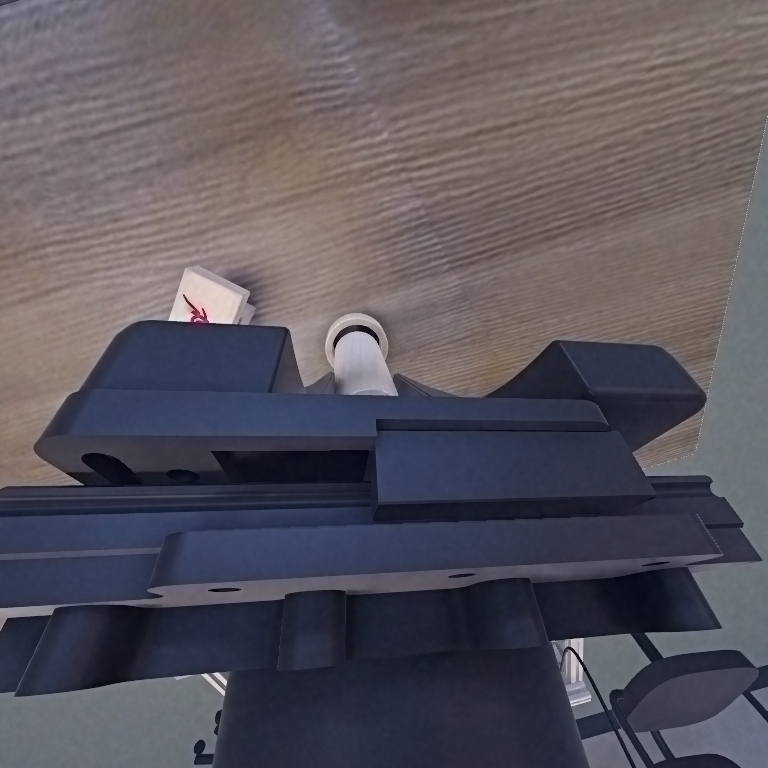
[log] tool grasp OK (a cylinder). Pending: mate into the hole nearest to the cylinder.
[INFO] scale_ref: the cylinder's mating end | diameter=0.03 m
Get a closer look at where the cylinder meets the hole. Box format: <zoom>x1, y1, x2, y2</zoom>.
<zoom>300, 300, 430, 430</zoom>
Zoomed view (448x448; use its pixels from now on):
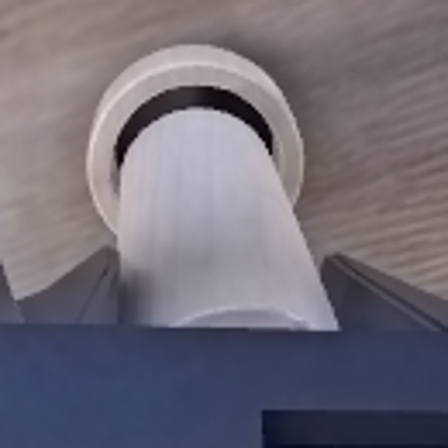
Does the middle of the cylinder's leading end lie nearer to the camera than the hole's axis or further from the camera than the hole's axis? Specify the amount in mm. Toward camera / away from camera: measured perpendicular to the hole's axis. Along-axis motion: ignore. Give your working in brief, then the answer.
Leading end at (198, 184), hole at (196, 169)
Gap along the axis ≈ 1.8 mm
Pushed straight in, it lands at (198, 181)
Its miss has a component of 12.4 px further from the camera
Scale that way ≈ 4.9 px/mm
Offset = 12.4 / 4.9 = 2.5 mm
=> further, 2.5 mm
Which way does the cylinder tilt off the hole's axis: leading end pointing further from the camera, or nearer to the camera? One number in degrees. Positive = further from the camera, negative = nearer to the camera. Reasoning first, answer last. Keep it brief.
If it were straight, the cylinder would be seen about 19° from end-on
It's seen about 18° from end-on
Its tail end leans 19 - 18 = 1° nearer to the camera, so its leading end points further from the camera
=> 1
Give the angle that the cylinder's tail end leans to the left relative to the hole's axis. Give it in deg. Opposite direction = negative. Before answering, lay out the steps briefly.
Leading end at (198, 184)
50 mm back along its center line: (215, 286)
If it were straight, that would be at (211, 291)
The difference has a component of 3.9 px to the right
At about 6.59 px/mm, that's 3.9 / 6.59 = 0.6 mm
Its tail end leans asin(0.6 / 50) = 1° that way, so its leading end points to the left
=> -1
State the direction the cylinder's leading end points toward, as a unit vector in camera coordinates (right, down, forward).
[-0.13, -0.40, 0.91]
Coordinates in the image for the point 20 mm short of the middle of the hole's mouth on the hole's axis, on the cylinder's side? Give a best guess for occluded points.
(201, 204)
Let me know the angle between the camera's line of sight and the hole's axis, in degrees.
18 degrees
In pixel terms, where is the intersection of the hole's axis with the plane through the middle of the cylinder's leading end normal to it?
(197, 172)
